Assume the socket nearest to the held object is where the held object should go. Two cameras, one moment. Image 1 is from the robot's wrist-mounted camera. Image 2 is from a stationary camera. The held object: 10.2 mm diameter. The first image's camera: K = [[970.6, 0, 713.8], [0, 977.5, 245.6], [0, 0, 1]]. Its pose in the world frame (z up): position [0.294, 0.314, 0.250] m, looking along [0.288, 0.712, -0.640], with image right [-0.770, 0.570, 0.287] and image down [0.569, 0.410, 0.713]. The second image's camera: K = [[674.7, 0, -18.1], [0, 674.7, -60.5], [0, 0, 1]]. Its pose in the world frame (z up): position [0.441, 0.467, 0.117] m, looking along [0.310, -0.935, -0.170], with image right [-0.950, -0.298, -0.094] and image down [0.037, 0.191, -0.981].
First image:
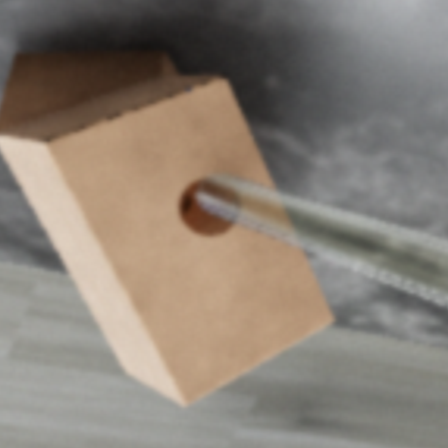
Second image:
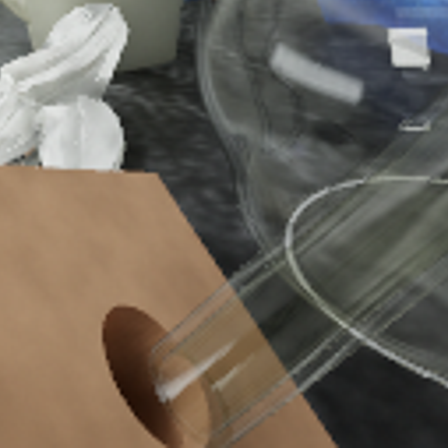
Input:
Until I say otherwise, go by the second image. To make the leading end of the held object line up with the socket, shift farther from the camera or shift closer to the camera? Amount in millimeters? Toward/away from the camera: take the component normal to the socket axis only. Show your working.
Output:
The second image: leading end at (189,394), socket at (156,374)
The first image: leading end at (218,193), socket at (210,207)
Let g be the gap along the axis, d the offset away from the second image's camera, and s the offset downward in the second image
s ≈ 3.0 mm
In the second image it looks 1.8 mm out along the axis: 0.84 g + 0.54 d - 0.01 s = 1.8
In the first image it looks 0.9 mm out along the axis: 0.36 g - 0.67 d + 0.65 s = 0.9
Solving: g = 0.9 mm, d = 2.0 mm
Final answer: 2.0 mm closer
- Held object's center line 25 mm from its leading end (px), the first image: (261,208)
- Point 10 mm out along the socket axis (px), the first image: (228,210)
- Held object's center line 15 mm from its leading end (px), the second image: (295,306)
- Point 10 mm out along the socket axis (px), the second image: (227,320)
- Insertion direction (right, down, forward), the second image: [-0.60, 0.73, 0.34]
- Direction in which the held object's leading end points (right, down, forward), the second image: [-0.55, 0.77, 0.33]
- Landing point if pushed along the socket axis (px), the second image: (183,398)
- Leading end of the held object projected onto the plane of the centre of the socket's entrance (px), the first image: (217,193)

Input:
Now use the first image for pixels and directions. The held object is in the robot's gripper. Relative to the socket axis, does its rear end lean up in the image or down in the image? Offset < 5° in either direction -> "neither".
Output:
neither

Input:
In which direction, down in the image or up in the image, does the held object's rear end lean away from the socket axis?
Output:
Down

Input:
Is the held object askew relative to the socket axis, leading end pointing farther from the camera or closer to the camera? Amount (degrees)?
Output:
1° farther
